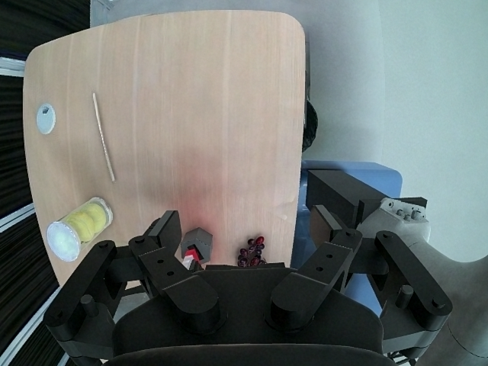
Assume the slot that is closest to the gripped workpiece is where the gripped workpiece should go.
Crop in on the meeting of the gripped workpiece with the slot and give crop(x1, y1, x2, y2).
crop(140, 190, 240, 290)
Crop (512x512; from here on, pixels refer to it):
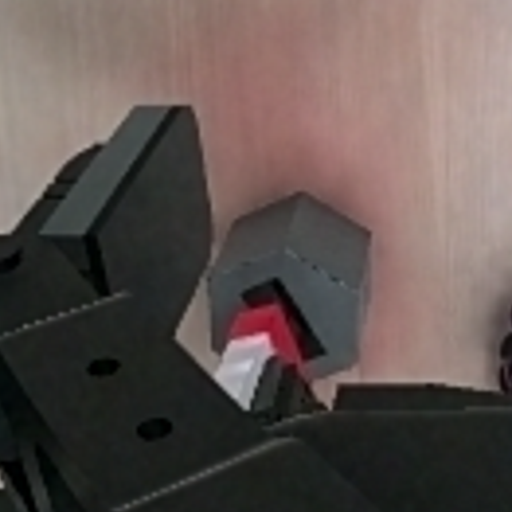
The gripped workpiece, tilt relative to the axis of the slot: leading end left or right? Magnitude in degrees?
right, 3°
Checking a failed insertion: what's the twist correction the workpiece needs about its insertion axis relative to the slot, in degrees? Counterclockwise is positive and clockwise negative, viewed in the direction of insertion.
8°
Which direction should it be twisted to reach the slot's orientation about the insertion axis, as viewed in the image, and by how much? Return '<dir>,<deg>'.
counterclockwise,8
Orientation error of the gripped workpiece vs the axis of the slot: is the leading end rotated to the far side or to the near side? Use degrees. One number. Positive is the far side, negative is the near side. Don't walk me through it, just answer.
3
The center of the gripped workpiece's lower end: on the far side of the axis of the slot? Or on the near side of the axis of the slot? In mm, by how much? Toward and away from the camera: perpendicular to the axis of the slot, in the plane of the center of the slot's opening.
far side, 2.9 mm
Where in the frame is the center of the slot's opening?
(283, 323)
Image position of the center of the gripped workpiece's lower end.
(276, 350)
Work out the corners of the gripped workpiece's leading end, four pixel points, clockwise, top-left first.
(237, 312), (279, 302), (315, 386), (274, 395)
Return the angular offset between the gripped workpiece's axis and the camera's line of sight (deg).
32°
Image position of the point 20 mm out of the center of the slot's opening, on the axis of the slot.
(275, 351)
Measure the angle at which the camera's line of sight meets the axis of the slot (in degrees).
34°
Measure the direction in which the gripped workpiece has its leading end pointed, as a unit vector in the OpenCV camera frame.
[0.00, -0.20, 0.98]
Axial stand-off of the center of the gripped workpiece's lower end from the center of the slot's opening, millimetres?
Hard to tell from this far: probably 0 to 48 mm. A closer look would help.
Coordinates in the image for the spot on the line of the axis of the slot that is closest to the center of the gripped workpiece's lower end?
(277, 343)
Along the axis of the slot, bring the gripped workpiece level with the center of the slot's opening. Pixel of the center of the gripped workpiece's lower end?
(282, 329)
